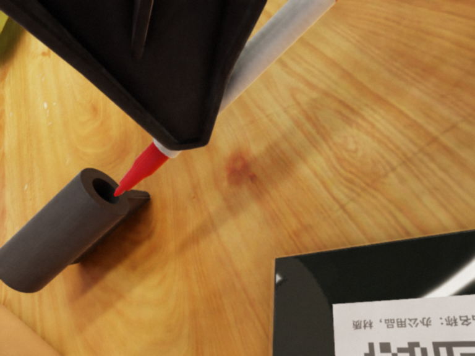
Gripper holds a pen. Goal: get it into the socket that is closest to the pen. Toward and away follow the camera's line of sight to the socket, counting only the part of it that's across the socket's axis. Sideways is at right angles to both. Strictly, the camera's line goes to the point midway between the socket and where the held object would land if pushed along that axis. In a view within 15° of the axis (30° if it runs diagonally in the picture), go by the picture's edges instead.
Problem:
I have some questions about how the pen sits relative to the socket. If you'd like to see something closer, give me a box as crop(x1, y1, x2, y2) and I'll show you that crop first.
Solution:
crop(50, 100, 190, 240)
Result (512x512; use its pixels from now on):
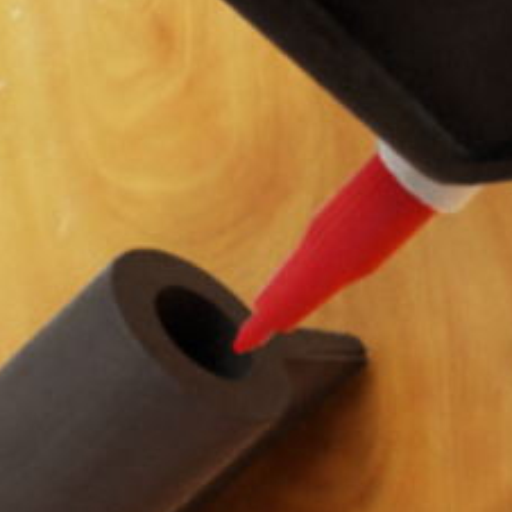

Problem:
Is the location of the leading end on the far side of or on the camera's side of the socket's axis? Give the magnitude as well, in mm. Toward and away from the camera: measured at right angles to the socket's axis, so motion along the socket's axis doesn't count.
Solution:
9.9 mm to the camera's side

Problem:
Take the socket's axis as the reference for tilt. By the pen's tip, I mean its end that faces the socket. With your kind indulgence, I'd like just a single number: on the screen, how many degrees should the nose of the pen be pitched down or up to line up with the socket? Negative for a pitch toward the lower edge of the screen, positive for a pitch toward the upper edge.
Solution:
+1.9°

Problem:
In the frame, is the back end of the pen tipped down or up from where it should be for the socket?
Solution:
up
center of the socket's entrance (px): (205, 332)
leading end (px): (237, 349)
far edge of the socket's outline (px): (226, 314)
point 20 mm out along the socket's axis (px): (345, 202)
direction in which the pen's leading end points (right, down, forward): [-0.72, 0.65, 0.22]
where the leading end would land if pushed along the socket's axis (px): (192, 390)
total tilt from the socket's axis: 2.0°
